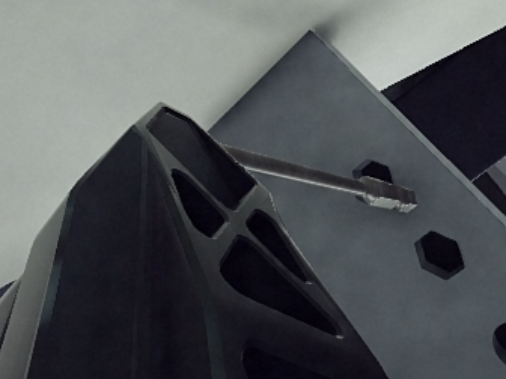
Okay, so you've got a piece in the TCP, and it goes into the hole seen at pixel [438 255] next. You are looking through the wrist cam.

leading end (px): (405, 199)
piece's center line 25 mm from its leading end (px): (367, 190)
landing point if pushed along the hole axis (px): (412, 196)
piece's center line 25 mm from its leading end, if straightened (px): (387, 207)
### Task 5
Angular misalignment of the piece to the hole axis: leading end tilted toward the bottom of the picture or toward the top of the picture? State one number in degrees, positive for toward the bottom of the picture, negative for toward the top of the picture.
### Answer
9
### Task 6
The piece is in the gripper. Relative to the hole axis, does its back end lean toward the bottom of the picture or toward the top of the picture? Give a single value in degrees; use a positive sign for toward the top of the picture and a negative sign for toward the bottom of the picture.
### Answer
9
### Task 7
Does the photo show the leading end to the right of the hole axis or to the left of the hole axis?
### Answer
left
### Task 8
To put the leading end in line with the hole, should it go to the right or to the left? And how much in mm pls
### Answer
right, 5.4 mm
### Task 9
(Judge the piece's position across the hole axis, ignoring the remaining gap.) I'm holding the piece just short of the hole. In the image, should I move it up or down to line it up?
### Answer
down
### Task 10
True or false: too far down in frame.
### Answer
False
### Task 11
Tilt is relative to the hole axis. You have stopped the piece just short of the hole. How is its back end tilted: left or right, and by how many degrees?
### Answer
Left, 10°
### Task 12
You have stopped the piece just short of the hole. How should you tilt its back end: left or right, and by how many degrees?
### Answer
Right, 10°
